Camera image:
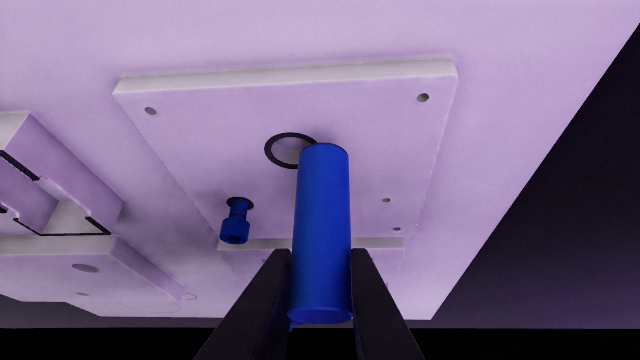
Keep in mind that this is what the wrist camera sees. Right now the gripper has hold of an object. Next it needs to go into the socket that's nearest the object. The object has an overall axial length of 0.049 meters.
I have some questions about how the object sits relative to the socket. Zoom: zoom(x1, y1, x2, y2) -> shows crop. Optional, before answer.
zoom(200, 10, 550, 360)
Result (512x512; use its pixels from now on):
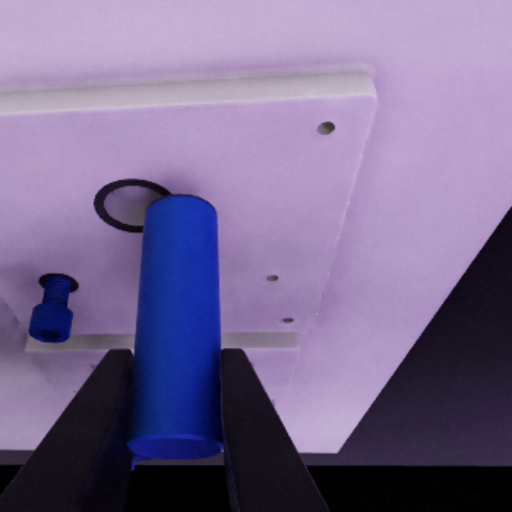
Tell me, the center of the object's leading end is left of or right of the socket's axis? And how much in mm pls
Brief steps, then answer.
Leading end at (180, 215), socket at (136, 207)
Gap along the axis ≈ 14.8 mm
Pushed straight in, it lands at (182, 167)
Its miss has a component of 43.1 px right
Scale that way ≈ 4.0 px/mm
Offset = 43.1 / 4.0 = 10.8 mm
Answer: Right, 10.8 mm
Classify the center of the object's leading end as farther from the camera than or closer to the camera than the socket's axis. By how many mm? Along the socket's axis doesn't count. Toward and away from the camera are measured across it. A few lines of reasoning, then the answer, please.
Leading end at (180, 215), socket at (136, 207)
Gap along the axis ≈ 14.8 mm
Pushed straight in, it lands at (182, 167)
Its miss has a component of 43.8 px closer to the camera
Scale that way ≈ 2.67 px/mm
Offset = 43.8 / 2.67 = 16.4 mm
Answer: Closer, 16.4 mm
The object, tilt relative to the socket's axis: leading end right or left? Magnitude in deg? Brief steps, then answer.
Leading end at (180, 215)
30 mm back along its center line: (177, 342)
If it were straight, that would be at (176, 341)
The difference has a component of 1.1 px right
At about 5.34 px/mm, that's 1.1 / 5.34 = 0.2 mm
Its tail end leans asin(0.2 / 30) = 0° that way
Answer: 0°
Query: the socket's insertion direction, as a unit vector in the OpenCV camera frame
[0.03, -0.82, 0.57]
